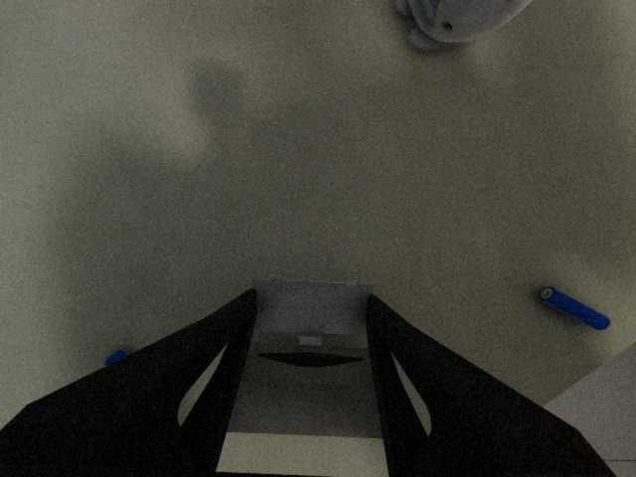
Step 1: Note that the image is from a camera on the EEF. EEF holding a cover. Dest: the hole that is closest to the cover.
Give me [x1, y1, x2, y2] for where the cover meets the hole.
[190, 210, 420, 440]
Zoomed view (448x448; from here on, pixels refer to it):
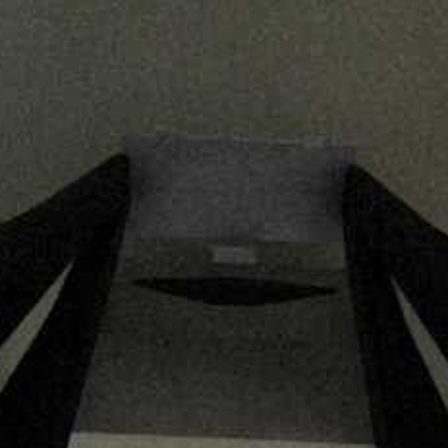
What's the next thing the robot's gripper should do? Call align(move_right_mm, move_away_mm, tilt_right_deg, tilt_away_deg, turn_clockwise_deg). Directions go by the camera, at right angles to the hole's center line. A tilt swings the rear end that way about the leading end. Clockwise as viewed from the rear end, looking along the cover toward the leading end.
align(0.3, 10.1, 0, 5, 0)
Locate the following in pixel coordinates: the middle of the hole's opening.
(233, 291)
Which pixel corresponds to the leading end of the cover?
(234, 256)
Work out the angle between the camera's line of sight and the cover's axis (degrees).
45
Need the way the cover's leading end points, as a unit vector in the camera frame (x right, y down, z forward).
[-0.04, 0.93, 0.36]
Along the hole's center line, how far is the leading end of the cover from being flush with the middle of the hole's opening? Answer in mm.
21.3 mm
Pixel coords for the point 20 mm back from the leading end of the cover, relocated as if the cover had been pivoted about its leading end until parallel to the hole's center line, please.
(237, 191)
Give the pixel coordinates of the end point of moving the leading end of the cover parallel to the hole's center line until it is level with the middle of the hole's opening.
(231, 318)
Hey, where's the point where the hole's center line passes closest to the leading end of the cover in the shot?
(236, 232)
